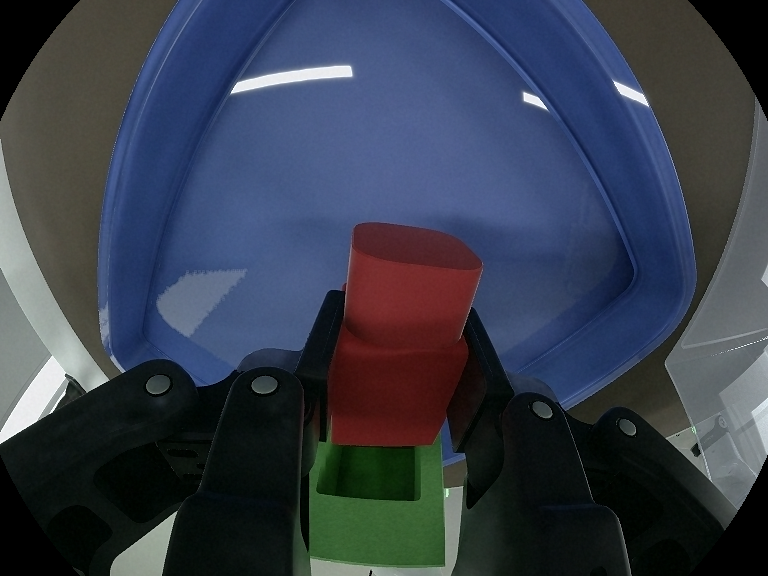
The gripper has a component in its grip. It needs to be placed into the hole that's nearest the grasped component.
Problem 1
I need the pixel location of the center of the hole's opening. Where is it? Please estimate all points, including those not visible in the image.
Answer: (371, 454)
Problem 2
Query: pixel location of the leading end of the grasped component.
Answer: (380, 407)
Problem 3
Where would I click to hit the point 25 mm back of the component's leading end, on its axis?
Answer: (392, 351)
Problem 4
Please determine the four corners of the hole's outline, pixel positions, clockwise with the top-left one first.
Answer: (331, 411), (420, 415), (420, 500), (315, 493)
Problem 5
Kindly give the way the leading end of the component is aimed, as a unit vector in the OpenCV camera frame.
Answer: [-0.15, 0.88, 0.45]
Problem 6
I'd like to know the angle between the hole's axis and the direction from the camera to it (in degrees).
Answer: 23
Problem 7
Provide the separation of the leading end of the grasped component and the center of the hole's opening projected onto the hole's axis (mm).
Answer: 10
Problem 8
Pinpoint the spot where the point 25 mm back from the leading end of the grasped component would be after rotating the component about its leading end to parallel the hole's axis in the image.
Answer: (377, 358)
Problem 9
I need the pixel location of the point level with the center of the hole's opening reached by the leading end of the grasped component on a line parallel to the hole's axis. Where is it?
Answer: (381, 421)
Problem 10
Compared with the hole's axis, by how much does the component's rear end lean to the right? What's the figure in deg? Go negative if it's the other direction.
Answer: 11
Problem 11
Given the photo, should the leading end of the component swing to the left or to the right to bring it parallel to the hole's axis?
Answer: Right
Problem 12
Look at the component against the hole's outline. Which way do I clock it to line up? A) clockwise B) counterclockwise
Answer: A
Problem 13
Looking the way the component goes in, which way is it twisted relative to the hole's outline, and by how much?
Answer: Counterclockwise, 8°
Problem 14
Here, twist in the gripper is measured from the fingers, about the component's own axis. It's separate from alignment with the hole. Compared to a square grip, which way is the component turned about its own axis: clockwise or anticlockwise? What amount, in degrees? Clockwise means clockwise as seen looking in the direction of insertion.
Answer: 8 degrees anticlockwise
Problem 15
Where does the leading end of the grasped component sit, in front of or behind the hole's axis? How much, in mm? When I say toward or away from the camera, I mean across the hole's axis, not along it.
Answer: 13 mm behind
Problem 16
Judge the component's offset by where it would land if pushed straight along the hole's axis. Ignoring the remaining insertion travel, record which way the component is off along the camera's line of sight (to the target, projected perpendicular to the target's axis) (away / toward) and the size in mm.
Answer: Away, 13 mm
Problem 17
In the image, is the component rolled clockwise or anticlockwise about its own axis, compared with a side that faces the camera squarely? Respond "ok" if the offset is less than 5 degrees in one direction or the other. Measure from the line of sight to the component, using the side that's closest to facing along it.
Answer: Anticlockwise
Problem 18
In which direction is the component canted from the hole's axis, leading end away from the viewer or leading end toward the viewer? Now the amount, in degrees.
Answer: 6 degrees toward
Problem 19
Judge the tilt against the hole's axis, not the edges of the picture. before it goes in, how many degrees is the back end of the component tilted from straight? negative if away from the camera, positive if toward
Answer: -6°
